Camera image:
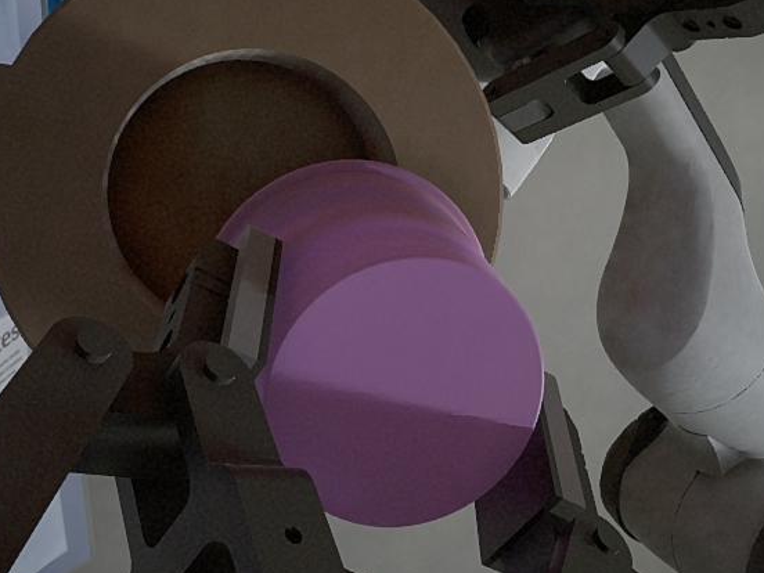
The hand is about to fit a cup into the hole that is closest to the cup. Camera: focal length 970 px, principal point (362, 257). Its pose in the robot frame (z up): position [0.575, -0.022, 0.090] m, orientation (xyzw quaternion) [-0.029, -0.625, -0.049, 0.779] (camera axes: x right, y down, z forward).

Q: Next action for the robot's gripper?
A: Swing the cup's rear end 8 degrees up in the image, pivoting on its leading end. Shift the cup 19 mm left and 24 mm up in the image. Then guide it straight in.
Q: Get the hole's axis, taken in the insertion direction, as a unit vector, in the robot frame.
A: [-1.00, 0.00, 0.00]
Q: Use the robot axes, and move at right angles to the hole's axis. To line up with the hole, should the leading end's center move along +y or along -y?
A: -y
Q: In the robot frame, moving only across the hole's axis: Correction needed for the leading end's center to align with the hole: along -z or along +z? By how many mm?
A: -z, 20 mm
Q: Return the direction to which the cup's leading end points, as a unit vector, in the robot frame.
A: [-0.99, -0.14, -0.02]
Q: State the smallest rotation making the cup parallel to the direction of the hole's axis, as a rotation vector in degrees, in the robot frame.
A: [0, 1, -8]
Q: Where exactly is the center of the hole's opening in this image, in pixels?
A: (256, 201)
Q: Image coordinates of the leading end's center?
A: (345, 305)
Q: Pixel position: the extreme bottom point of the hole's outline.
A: (258, 348)
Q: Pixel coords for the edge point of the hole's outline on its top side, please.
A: (254, 48)
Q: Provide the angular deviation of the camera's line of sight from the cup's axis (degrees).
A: 21 degrees
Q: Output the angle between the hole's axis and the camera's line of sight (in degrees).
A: 7 degrees
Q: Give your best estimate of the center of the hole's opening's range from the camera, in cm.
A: 22.4 cm
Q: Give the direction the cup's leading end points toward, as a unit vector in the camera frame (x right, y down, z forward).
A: [-0.22, -0.25, 0.94]
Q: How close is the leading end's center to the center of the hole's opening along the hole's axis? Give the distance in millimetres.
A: Unclear from nearly end-on: roughly 2 to 25 mm. A side view would help.
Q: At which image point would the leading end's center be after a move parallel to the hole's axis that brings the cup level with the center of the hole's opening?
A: (339, 300)
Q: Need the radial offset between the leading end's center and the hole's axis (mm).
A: 30 mm
